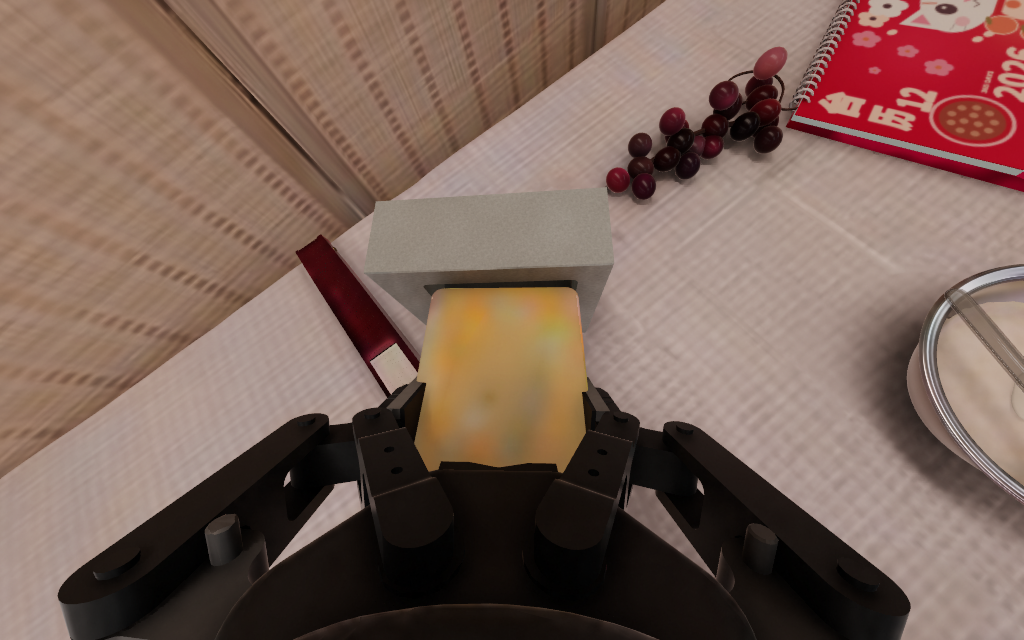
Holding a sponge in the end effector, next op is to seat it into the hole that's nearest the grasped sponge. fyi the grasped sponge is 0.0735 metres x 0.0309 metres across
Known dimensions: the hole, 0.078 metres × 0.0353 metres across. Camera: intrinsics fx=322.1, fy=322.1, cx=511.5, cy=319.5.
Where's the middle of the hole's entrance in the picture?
(502, 296)

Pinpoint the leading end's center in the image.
(506, 302)

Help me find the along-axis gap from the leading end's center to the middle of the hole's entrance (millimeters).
3.6 mm

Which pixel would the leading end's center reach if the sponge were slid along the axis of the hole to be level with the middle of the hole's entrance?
(506, 296)

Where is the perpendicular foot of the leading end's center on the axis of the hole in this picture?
(502, 302)

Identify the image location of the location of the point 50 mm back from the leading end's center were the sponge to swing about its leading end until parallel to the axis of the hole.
(504, 397)

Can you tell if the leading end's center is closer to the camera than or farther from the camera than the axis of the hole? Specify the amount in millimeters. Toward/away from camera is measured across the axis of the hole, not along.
Farther, 0.6 mm

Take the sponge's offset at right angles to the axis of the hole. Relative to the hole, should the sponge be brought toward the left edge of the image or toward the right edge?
It should be brought toward the left edge.

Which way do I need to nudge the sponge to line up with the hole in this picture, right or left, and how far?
Left, 2.0 mm

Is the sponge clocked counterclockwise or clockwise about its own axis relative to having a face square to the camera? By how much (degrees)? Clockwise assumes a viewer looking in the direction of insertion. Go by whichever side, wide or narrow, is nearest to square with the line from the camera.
Counterclockwise, 5°

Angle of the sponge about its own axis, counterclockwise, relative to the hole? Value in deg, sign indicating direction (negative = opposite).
-3

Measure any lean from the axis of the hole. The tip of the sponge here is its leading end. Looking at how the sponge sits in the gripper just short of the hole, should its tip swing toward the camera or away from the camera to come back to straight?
Its tip should swing 12° toward the camera.

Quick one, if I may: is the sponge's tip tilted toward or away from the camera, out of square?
Away

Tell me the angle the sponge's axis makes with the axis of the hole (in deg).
13°
